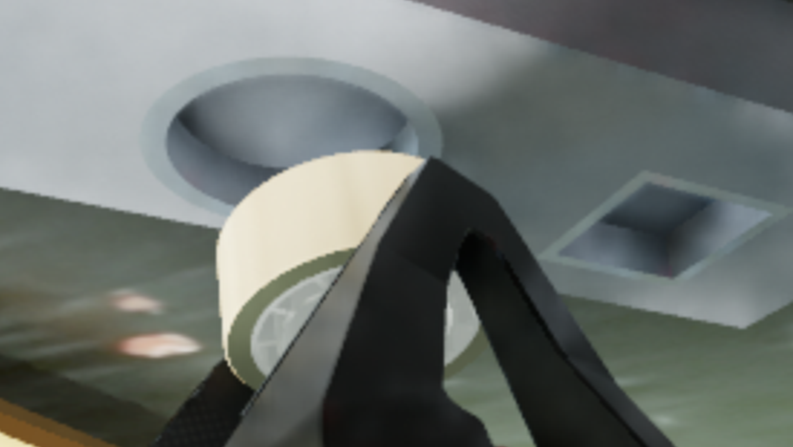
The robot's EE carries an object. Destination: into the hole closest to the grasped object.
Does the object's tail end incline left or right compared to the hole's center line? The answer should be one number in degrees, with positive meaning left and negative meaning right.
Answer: -8
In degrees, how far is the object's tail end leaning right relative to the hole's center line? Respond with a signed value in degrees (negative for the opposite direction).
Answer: 8
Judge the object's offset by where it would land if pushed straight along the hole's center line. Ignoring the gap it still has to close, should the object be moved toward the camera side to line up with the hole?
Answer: No
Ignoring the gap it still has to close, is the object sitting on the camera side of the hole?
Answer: Yes
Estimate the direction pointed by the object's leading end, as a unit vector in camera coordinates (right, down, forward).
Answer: [-0.17, -0.69, 0.70]
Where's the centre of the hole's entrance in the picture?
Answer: (292, 151)
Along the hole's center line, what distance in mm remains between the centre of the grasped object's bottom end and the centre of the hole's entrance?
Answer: 18.8 mm
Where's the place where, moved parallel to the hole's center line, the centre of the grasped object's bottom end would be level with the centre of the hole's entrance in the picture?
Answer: (348, 145)
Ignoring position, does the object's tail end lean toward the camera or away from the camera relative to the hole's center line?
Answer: Toward
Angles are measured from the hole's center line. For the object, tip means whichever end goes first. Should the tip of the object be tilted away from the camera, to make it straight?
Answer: No
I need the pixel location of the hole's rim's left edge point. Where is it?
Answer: (166, 151)
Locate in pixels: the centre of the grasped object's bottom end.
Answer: (349, 243)
